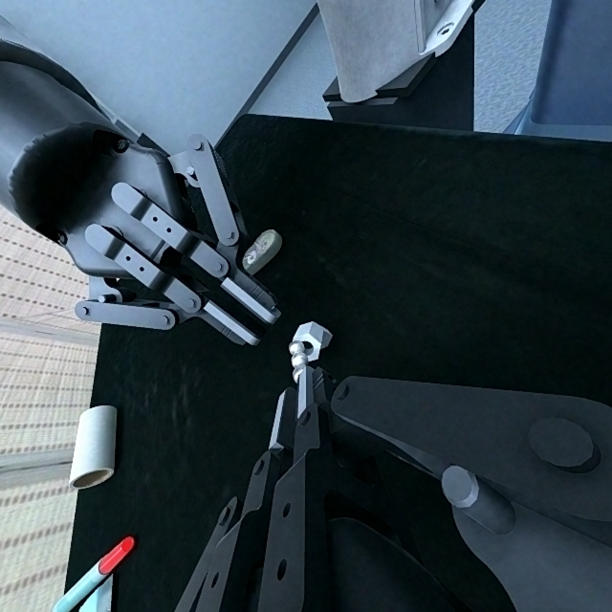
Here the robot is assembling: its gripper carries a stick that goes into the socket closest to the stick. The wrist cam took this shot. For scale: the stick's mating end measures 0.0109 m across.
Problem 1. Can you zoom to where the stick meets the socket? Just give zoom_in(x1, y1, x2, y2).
zoom_in(250, 310, 350, 410)
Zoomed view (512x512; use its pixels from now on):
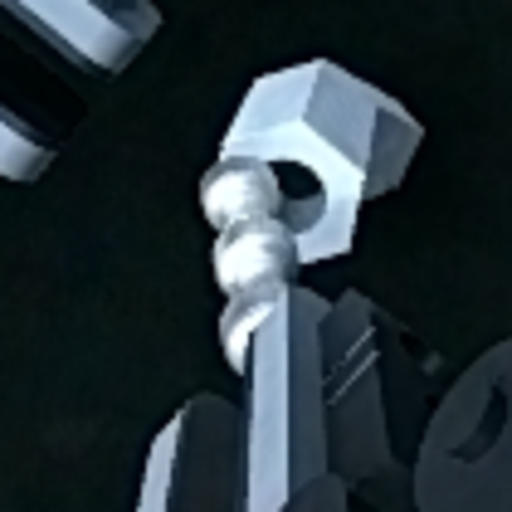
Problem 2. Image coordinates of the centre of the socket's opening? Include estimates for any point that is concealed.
(286, 197)
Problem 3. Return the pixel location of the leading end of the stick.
(238, 187)
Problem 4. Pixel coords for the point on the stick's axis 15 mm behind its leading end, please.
(253, 246)
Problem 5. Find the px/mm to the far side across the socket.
6.5
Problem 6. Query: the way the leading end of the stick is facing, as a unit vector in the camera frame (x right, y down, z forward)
[-0.17, -0.35, 0.92]
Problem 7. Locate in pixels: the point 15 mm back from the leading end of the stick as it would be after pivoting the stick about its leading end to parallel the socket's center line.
(219, 231)
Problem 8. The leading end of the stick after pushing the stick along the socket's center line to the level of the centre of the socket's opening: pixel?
(240, 182)
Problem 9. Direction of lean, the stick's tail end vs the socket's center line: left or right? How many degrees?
19° right
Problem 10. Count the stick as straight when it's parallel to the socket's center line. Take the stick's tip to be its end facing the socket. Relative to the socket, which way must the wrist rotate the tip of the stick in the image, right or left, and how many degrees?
Right, 19 degrees
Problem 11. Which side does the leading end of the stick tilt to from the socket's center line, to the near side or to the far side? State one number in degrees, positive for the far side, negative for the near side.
-3
